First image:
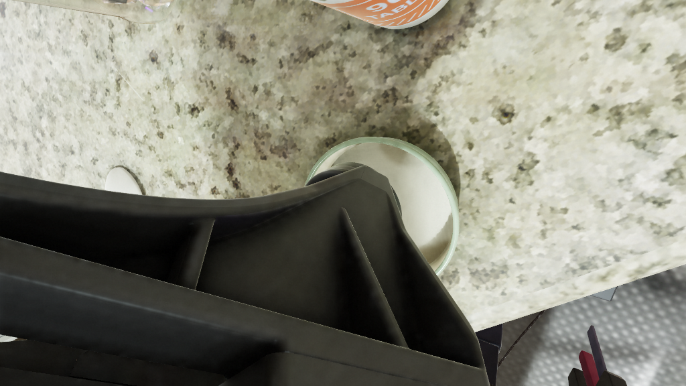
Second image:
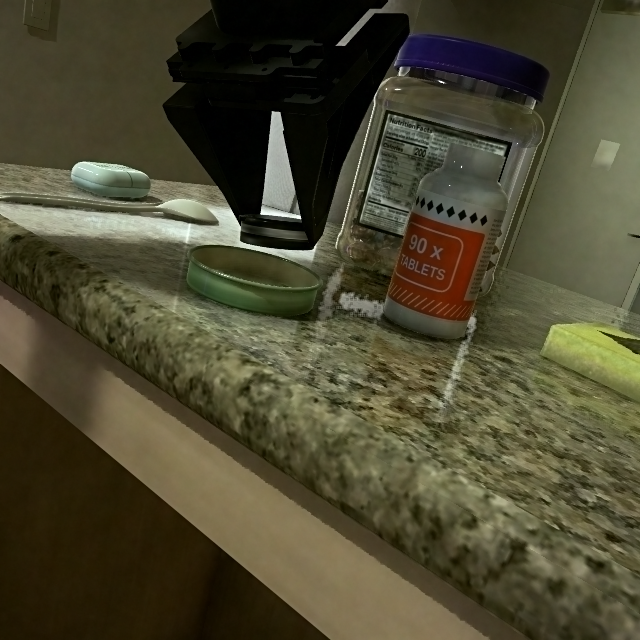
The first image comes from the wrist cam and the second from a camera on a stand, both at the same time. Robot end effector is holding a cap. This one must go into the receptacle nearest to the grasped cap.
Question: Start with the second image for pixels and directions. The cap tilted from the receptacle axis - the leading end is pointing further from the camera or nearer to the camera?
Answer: Nearer
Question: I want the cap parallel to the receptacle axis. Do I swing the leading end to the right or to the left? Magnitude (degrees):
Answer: 7° left
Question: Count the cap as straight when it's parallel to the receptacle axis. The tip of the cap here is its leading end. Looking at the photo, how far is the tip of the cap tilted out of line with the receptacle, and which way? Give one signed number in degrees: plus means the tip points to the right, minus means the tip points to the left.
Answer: 7°
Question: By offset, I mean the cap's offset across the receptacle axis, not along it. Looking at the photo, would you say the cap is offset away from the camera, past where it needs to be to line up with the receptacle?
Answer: Yes
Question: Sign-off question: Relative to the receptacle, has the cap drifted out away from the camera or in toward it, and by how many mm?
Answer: Out away from the camera, 5 mm
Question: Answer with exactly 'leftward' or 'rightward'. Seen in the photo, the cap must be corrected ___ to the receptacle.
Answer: leftward
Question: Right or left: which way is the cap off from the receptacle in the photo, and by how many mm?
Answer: Right, 8 mm
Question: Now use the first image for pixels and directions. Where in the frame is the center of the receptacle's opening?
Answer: [372, 220]
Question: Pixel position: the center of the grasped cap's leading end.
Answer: [357, 208]
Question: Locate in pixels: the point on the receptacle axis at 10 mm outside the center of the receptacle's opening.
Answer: [364, 227]
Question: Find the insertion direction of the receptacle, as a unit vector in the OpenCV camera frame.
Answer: [0.41, -0.26, 0.87]
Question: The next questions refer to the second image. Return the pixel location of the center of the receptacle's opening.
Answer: [256, 265]
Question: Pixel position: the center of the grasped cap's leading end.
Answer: [277, 244]
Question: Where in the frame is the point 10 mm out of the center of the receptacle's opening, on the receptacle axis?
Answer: [260, 247]
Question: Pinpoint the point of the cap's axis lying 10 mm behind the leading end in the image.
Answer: [278, 226]
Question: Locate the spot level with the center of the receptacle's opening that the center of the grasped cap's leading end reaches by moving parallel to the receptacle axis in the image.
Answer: [271, 266]
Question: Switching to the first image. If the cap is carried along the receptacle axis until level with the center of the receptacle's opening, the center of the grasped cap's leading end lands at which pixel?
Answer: [367, 200]
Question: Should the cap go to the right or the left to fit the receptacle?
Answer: It should go to the right.
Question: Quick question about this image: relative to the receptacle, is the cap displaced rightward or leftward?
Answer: It's displaced leftward.
